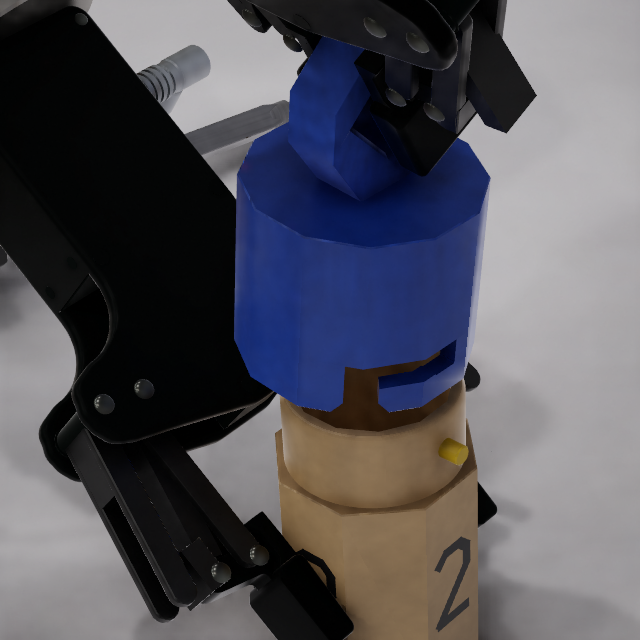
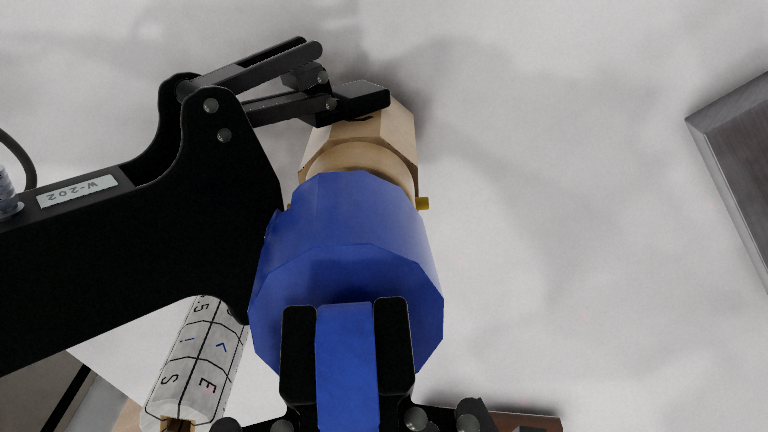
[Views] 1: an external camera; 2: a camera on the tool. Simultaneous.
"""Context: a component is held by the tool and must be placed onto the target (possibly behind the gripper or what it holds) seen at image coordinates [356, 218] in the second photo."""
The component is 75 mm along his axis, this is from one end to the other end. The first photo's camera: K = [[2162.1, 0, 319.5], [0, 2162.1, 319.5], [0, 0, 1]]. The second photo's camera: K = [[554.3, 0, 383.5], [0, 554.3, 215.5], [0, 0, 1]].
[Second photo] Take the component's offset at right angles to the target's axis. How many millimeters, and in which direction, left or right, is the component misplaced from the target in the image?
2.6 mm, left
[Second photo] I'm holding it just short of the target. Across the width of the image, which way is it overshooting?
To the left.
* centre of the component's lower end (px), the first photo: (354, 341)
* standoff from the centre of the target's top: 10.1 mm
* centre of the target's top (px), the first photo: (372, 381)
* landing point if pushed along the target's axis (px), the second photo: (348, 223)
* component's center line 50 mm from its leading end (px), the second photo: (348, 352)
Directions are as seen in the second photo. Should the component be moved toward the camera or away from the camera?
toward the camera
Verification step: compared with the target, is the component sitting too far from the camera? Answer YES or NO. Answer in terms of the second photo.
YES
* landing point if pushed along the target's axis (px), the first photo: (356, 380)
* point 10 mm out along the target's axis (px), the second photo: (355, 235)
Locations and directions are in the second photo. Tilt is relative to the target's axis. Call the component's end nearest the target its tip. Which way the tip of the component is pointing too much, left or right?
It points too much to the left.
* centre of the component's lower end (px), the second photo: (346, 240)
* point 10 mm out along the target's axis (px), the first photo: (370, 342)
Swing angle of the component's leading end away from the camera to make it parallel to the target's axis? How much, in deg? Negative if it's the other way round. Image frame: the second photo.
-3
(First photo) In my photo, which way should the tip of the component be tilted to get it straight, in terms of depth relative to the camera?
Toward the camera
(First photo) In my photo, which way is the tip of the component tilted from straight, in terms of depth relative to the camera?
Away from the camera
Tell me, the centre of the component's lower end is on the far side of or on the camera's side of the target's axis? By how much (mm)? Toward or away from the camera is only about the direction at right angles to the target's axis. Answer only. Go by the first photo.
far side, 0.6 mm
